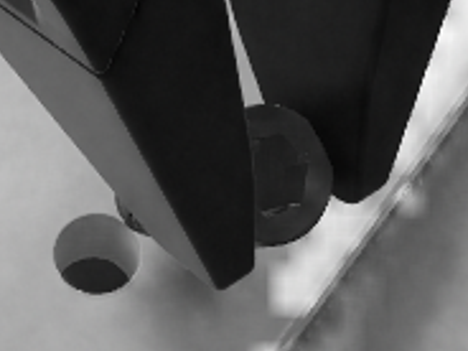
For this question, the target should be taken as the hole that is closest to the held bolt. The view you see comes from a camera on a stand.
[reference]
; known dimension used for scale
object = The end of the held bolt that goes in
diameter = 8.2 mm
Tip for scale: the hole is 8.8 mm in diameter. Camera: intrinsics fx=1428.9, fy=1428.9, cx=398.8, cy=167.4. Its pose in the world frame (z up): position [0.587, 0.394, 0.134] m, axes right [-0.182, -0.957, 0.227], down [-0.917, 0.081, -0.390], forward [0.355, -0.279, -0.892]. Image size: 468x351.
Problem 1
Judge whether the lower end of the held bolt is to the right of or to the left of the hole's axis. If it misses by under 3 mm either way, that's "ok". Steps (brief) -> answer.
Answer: Leading end at x=151, y=198, hole at x=97, y=253
Gap along the axis ≈ 6.3 mm
Pushed straight in, it lands at x=147, y=219
Its miss has a component of 43.9 px to the right
Scale that way ≈ 9.33 px/mm
Offset = 43.9 / 9.33 = 4.7 mm
Answer: right
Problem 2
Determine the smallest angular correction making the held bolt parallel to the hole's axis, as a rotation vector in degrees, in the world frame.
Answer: [-16, 18, 0]
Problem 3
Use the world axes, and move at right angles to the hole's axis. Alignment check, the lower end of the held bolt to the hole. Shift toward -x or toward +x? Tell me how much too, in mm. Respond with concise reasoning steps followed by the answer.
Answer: Move to the right ≈ -4.7 mm, along [-0.25, -0.97, 0.00]
Move away from the viewer ≈ -4.7 mm, along [0.97, -0.25, 0.00]
x: -4.7 × -0.25 + -4.7 × 0.97 = -3.4 mm
Answer: -x, 3.4 mm
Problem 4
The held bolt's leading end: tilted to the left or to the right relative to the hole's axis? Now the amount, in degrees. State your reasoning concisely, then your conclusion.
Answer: Leading end at x=151, y=198
20 mm back along its center line: x=233, y=182
If it were straight, that would be at x=167, y=119
The difference has a component of 74.5 px to the right
At about 10.75 px/mm, that's 74.5 / 10.75 = 6.9 mm
Its top leans asin(6.9 / 20) = 20° that way, so its leading end points to the left
Answer: left, 20°
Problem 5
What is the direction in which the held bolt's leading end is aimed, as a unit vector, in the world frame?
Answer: [0.31, 0.28, -0.91]
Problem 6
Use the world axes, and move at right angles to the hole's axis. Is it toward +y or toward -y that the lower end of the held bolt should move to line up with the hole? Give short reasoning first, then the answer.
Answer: Move to the right ≈ -4.7 mm, along [-0.25, -0.97, 0.00]
Move away from the viewer ≈ -4.7 mm, along [0.97, -0.25, 0.00]
y: -4.7 × -0.97 + -4.7 × -0.25 = 5.7 mm
Answer: +y
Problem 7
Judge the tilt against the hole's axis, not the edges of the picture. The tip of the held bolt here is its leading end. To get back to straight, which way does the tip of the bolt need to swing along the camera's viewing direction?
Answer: Toward the camera
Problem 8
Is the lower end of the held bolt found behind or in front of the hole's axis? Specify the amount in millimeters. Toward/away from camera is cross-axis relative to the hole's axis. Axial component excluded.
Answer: behind, 4.7 mm
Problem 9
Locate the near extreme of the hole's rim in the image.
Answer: x=91, y=293
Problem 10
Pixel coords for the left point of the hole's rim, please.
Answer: x=55, y=247
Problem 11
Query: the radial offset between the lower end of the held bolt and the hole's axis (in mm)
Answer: 6.7 mm
